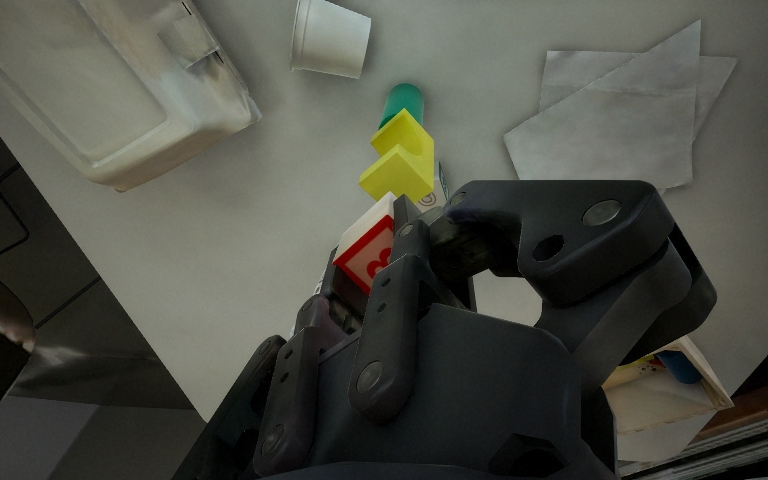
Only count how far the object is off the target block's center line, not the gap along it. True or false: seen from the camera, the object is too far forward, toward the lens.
False
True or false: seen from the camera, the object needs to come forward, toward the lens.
True
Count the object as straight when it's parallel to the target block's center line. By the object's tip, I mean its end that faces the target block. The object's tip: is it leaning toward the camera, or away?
away
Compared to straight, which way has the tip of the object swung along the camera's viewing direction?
Away from the camera
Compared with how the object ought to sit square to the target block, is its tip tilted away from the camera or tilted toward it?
Away from the camera
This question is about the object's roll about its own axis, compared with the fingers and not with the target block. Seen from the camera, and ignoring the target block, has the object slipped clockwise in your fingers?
No
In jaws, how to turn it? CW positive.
+3°
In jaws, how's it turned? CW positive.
-3°
